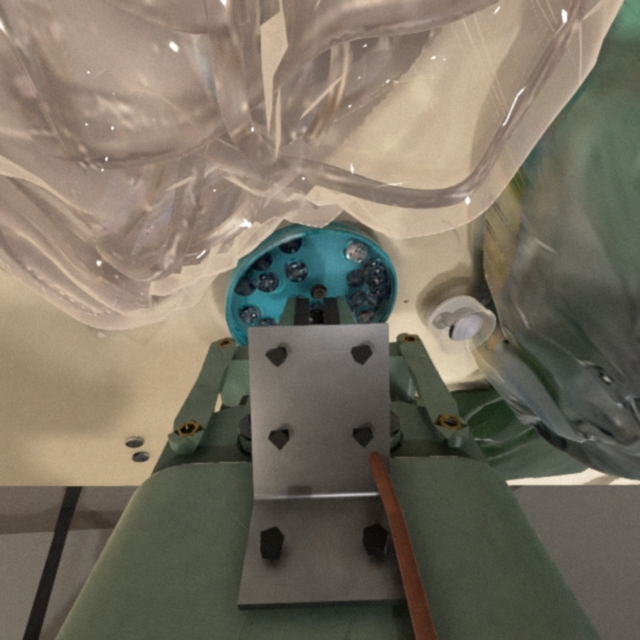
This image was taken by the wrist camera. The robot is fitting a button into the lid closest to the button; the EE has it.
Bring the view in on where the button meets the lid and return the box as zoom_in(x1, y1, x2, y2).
zoom_in(190, 60, 530, 400)
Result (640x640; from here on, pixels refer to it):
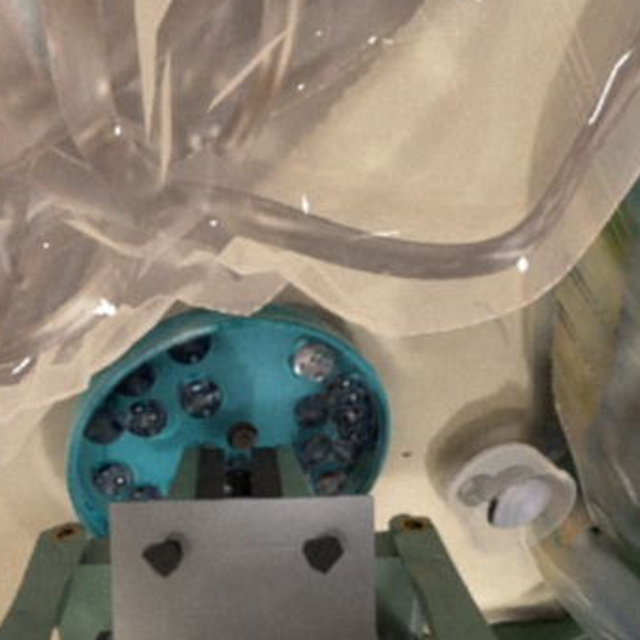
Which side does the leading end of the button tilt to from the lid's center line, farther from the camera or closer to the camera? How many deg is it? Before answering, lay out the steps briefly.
If it were straight, the button would be seen about 44° from end-on
It's seen about 32° from end-on
Its back end leans 44 - 32 = 12° closer to the camera, so its leading end points farther from the camera
Final answer: Farther, 12 deg
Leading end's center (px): (238, 485)
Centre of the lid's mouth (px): (236, 472)
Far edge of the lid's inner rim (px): (269, 565)
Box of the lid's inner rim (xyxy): [73, 328, 386, 576]
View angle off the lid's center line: 43 deg
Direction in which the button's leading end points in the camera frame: [-0.03, -0.54, 0.84]
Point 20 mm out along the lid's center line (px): (252, 516)
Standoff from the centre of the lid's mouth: 5.5 mm
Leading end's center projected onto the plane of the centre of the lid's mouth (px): (234, 473)
